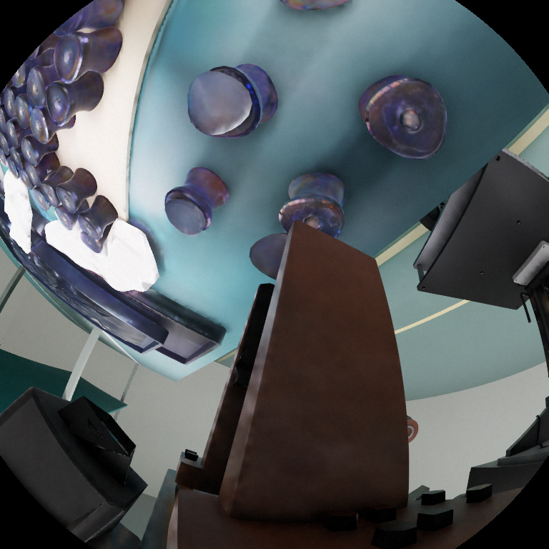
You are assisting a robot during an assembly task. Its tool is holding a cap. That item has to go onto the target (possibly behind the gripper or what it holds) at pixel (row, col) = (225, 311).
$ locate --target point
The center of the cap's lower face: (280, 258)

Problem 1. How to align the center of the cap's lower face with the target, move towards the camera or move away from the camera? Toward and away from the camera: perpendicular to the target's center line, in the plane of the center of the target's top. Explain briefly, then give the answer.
Leading end at (280, 258), target at (311, 225)
Gap along the axis ≈ 13.7 mm
Pushed straight on, it lands at (288, 231)
Its miss has a component of 11.5 px away from the camera
Scale that way ≈ 2.1 px/mm
Offset = 11.5 / 2.1 = 5.5 mm
Answer: towards
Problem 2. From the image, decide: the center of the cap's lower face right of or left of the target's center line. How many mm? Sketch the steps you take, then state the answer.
Leading end at (280, 258), target at (311, 225)
Gap along the axis ≈ 13.7 mm
Pushed straight on, it lands at (288, 231)
Its miss has a component of 20.4 px left
Scale that way ≈ 2.79 px/mm
Offset = 20.4 / 2.79 = 7.3 mm
Answer: left, 7.3 mm
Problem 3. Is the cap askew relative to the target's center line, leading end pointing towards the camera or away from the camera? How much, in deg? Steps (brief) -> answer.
If it were straight, the cap would be seen about 49° from end-on
It's seen about 41° from end-on
Its rear end leans 49 - 41 = 8° towards the camera, so its leading end points away from the camera
Answer: away, 8°
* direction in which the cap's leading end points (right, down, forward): [0.26, -0.66, 0.71]
